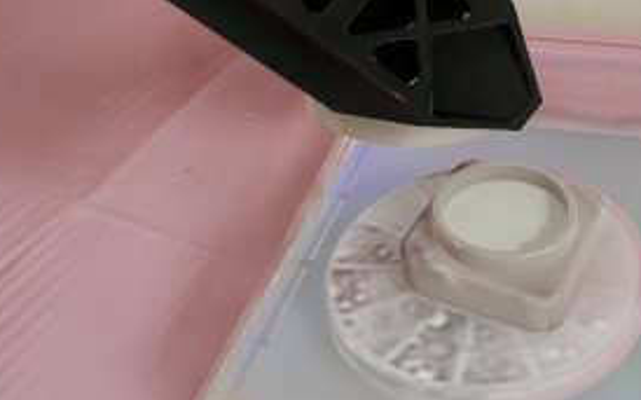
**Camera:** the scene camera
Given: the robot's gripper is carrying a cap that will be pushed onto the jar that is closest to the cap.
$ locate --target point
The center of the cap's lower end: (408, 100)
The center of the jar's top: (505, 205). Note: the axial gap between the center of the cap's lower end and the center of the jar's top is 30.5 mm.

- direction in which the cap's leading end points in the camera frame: [-0.07, 0.92, 0.38]
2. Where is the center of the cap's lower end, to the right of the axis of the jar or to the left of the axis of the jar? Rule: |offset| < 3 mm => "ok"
left
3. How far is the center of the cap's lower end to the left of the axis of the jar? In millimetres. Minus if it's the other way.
15.0
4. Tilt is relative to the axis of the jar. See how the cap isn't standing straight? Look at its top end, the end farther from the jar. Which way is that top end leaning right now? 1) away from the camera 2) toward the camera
1
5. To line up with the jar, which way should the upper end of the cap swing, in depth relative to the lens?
Toward the lens
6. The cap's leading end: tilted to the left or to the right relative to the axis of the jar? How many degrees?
4.1° left
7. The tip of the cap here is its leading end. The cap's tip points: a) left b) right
a
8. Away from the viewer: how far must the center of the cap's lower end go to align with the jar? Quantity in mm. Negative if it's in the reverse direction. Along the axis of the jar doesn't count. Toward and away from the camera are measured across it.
9.3
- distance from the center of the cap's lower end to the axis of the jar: 17.6 mm
